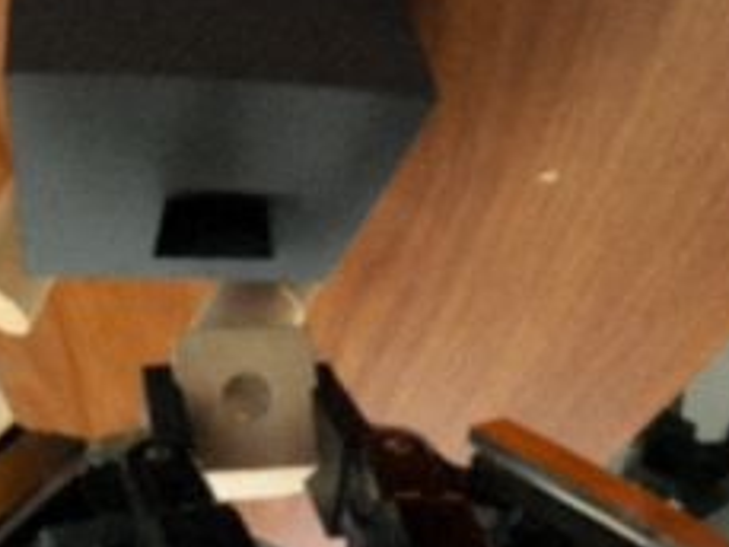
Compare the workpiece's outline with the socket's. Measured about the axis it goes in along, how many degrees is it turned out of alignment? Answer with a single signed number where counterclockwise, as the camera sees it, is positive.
+7 degrees

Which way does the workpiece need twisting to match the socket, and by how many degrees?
Clockwise, 7°

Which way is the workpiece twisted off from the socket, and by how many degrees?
Counterclockwise, 7°

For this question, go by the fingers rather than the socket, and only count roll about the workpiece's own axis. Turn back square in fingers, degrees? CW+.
+5°

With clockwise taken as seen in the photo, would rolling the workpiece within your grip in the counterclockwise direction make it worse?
Yes

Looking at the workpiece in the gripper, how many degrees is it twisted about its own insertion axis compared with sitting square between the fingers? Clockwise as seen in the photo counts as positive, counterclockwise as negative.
-5°
